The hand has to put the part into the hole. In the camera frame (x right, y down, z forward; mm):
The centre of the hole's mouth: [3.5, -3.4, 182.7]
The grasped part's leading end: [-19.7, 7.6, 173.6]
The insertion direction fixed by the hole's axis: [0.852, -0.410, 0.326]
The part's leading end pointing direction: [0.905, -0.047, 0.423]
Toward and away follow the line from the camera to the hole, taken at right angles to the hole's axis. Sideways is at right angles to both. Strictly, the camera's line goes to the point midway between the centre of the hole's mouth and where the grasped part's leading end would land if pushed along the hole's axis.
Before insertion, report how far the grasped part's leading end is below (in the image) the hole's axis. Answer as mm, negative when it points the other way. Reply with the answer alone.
-0.1

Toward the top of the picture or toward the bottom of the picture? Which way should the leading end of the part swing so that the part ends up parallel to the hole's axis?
Up

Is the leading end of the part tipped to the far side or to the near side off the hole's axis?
Far side
